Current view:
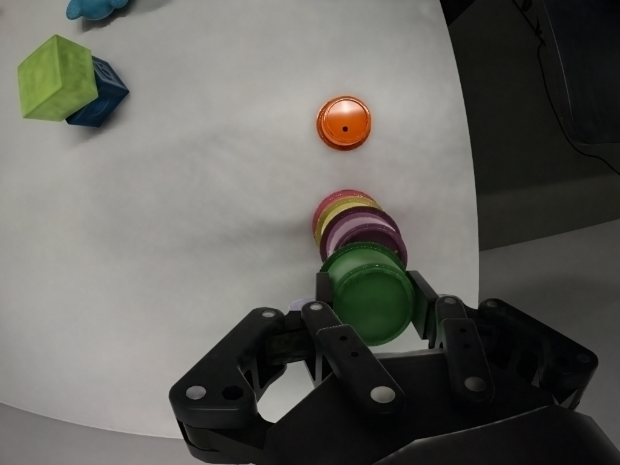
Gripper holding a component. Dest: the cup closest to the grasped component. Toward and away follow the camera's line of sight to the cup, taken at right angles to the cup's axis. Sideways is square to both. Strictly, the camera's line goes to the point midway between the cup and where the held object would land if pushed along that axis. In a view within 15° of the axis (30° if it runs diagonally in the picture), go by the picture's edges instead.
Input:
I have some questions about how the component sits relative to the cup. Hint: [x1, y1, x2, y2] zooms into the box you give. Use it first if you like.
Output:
[290, 180, 480, 370]
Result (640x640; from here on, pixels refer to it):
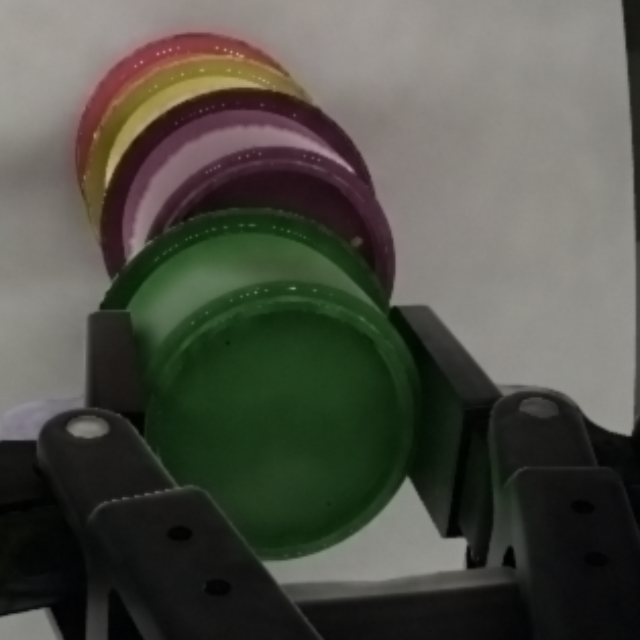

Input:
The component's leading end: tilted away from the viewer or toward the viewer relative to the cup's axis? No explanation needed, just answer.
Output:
away

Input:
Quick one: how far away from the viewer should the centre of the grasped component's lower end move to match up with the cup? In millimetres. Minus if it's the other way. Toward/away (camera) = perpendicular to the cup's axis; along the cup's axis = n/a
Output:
-9.0

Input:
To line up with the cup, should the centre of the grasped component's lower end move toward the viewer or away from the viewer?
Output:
toward

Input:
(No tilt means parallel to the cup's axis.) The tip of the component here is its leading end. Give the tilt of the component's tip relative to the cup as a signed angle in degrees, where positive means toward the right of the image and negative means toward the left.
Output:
-3°

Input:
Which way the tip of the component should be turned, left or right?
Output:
It should be turned to the right.
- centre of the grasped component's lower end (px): (243, 361)
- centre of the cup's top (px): (272, 280)
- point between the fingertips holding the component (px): (255, 359)
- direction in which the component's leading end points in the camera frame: [0.00, -0.11, 0.99]
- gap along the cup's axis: 5.7 mm
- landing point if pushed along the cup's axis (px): (238, 350)
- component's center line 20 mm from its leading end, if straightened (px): (262, 408)
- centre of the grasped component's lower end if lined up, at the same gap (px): (278, 290)
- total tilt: 5°
